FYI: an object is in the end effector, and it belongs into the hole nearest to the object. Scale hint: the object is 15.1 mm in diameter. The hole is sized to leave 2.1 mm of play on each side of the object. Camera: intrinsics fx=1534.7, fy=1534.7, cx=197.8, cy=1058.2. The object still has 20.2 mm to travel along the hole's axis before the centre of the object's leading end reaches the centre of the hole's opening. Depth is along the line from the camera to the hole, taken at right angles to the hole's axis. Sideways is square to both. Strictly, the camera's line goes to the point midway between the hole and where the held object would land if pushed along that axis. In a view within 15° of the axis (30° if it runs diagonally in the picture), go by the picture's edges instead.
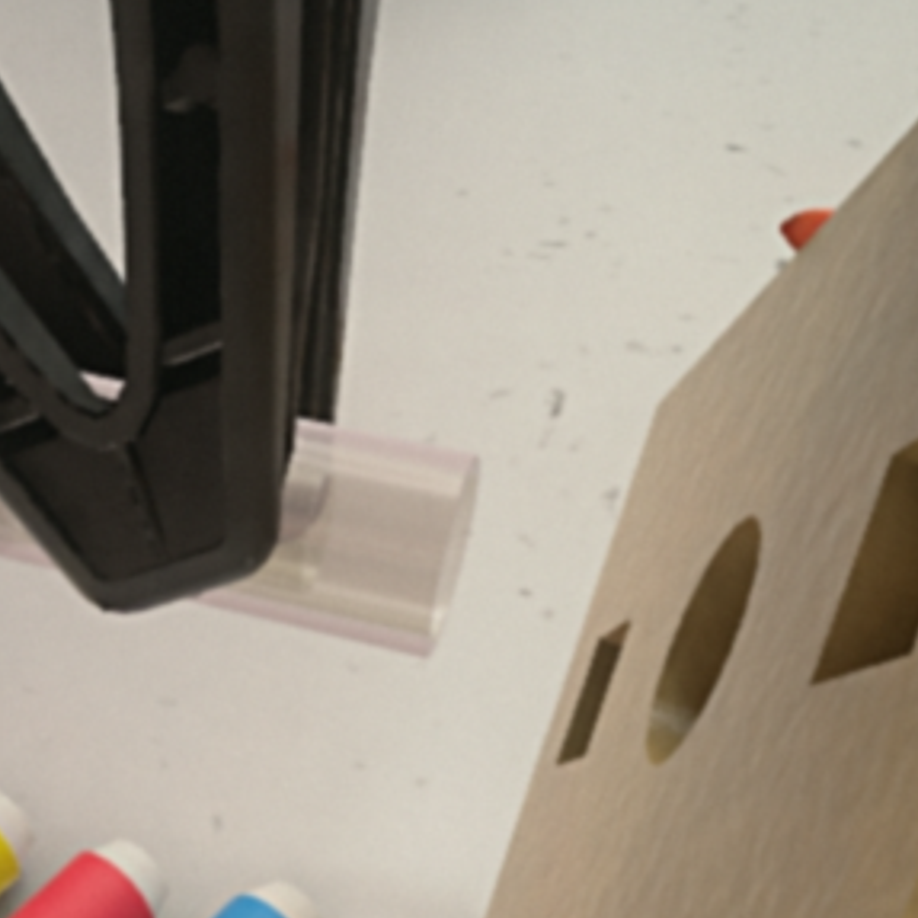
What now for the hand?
Swing the object's tail end 5.1° up in the image and 9.8° closer to the camera, pivoting on its leading end. Shift the object 2 mm farther from the camera. Then guide it straight in.
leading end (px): [453, 559]
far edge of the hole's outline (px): [674, 635]
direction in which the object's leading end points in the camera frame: [0.95, 0.27, -0.18]
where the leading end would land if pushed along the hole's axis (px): [706, 640]
